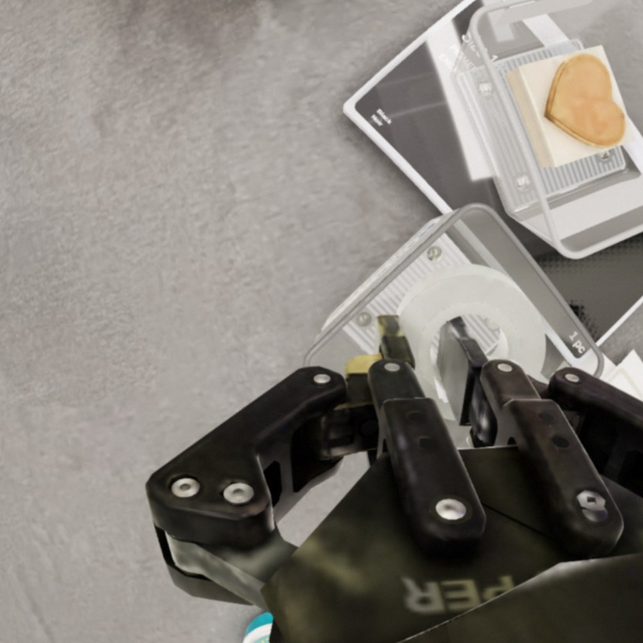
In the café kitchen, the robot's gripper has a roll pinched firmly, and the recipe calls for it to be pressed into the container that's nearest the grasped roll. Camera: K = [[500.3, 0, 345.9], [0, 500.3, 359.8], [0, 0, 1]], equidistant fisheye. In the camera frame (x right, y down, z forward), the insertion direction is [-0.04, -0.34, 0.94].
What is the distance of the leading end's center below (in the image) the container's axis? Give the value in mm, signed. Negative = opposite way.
-17.6

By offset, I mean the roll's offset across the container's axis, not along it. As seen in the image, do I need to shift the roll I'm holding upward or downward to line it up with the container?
downward

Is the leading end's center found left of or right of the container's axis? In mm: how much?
Left, 5.0 mm

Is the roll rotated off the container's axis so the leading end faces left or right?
Right

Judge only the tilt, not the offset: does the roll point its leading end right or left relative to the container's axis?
Right

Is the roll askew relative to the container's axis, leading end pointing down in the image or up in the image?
Up

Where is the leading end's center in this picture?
(464, 334)

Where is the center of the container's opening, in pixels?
(466, 368)

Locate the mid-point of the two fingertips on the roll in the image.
(417, 341)

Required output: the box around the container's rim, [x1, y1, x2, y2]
[299, 199, 607, 503]

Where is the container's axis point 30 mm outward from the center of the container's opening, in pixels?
(488, 397)

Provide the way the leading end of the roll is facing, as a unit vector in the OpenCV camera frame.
[0.13, -0.38, 0.91]

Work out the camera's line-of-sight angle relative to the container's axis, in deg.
26 degrees

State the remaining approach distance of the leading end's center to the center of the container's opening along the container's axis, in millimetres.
10.5 mm

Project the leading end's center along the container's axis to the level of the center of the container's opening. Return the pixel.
(457, 326)
